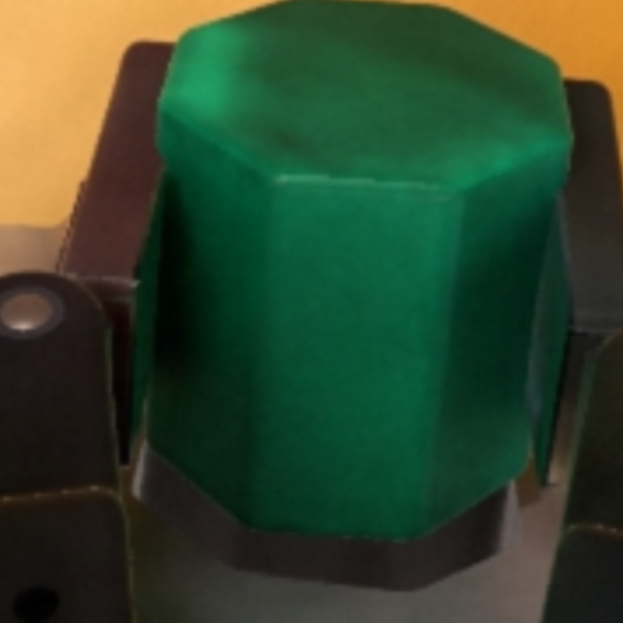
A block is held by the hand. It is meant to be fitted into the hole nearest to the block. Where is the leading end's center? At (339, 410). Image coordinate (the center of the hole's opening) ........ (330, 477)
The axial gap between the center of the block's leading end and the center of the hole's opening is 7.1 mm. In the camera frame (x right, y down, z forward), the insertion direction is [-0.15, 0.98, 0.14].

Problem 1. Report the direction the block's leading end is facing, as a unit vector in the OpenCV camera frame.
[-0.09, 0.94, 0.34]
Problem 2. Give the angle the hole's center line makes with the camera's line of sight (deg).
62
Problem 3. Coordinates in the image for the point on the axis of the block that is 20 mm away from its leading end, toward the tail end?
(354, 240)
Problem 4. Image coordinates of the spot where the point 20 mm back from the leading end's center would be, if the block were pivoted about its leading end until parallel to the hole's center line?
(368, 223)
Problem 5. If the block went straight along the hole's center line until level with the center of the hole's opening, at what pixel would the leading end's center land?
(329, 476)
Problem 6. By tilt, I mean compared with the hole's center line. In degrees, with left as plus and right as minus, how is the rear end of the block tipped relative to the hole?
+3°
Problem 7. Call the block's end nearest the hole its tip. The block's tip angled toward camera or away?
away
